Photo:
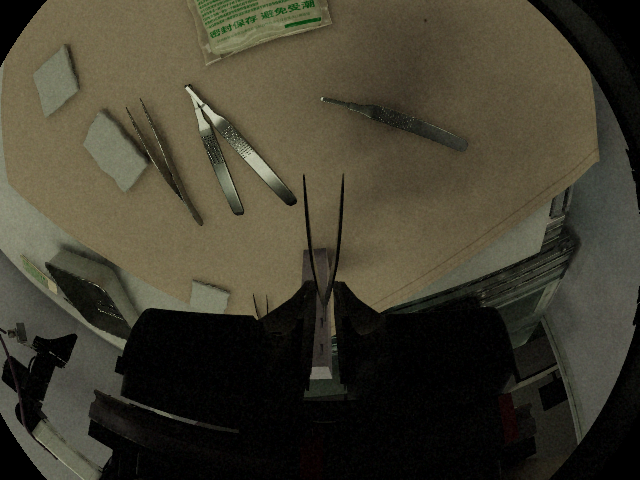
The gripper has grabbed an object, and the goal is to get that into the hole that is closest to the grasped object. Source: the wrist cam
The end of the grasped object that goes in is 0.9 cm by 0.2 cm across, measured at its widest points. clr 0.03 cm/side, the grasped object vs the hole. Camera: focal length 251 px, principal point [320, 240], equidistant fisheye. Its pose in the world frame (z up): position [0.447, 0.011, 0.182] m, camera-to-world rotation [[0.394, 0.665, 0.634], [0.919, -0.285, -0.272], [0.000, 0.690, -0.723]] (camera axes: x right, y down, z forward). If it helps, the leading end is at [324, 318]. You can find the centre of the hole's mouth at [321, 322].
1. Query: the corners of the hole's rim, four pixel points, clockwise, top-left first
[319, 317], [323, 317], [323, 328], [319, 328]
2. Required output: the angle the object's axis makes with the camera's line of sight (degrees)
18
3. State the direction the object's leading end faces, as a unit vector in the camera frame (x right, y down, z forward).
[0.02, 0.59, 0.81]
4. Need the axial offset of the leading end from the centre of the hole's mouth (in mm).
10
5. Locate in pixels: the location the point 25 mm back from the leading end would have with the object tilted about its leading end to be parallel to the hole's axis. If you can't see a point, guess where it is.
[320, 301]
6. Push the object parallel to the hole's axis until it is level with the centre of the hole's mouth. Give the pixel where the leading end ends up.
[325, 324]
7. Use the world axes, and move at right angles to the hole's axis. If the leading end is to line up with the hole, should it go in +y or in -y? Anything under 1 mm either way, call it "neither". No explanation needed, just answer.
-y
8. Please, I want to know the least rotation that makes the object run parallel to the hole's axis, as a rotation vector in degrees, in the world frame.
[-3, -10, 6]
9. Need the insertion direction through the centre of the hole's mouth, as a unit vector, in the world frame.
[0.96, -0.28, 0.00]
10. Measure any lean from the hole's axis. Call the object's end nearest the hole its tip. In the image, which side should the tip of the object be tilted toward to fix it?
Right
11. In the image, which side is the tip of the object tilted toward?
Left
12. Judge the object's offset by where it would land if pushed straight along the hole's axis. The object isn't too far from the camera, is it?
No, it isn't.
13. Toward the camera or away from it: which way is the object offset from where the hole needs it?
Toward
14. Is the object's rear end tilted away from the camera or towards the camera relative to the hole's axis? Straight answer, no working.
towards
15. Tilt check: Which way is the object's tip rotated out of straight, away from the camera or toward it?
The tip is rotated 11° away from the camera.
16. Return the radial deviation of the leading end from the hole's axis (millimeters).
4
